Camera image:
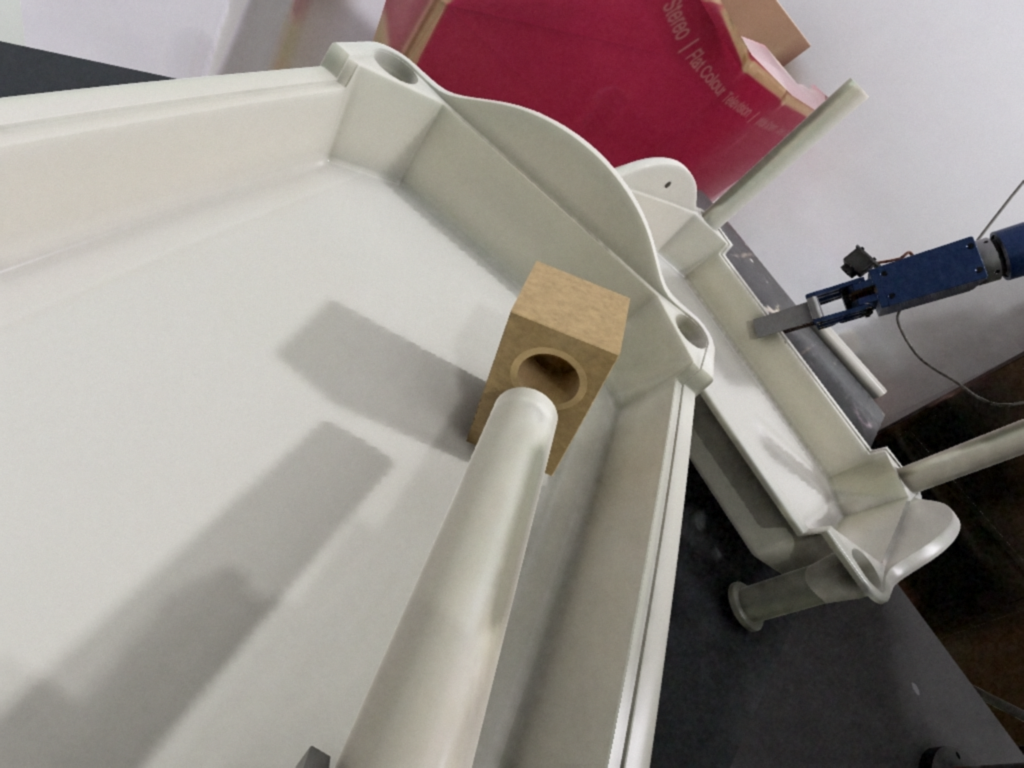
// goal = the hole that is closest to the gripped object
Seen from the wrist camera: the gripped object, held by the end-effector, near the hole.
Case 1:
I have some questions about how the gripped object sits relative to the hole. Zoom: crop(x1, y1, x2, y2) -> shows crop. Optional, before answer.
crop(360, 260, 790, 690)
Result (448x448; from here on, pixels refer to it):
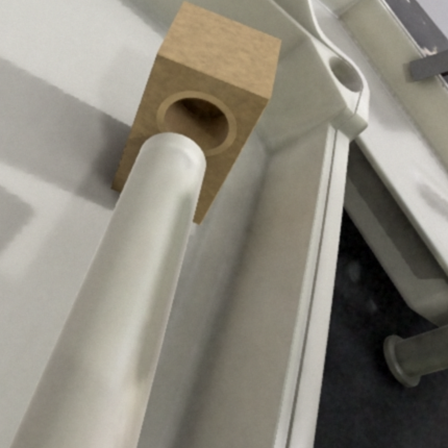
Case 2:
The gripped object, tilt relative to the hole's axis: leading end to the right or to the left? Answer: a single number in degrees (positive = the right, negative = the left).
-1
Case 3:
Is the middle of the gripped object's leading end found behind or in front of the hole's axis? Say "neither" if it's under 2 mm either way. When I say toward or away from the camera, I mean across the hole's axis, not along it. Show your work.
Leading end at (172, 160), hole at (196, 125)
Gap along the axis ≈ 18.9 mm
Pushed straight in, it lands at (183, 131)
Its miss has a component of 10.1 px away from the viewer
Scale that way ≈ 1.85 px/mm
Offset = 10.1 / 1.85 = 5.5 mm
Final answer: Behind
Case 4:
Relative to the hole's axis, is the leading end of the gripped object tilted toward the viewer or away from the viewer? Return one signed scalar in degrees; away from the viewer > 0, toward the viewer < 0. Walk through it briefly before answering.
If it were straight, the gripped object would be seen about 44° from end-on
It's seen about 36° from end-on
Its back end leans 44 - 36 = 8° toward the viewer, so its leading end points away from the viewer
Final answer: 8
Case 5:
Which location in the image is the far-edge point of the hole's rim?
(187, 148)
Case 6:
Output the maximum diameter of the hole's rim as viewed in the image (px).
67
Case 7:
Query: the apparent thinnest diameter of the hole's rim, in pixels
51
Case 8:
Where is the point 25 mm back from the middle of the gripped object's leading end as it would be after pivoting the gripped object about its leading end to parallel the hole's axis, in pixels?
(155, 206)
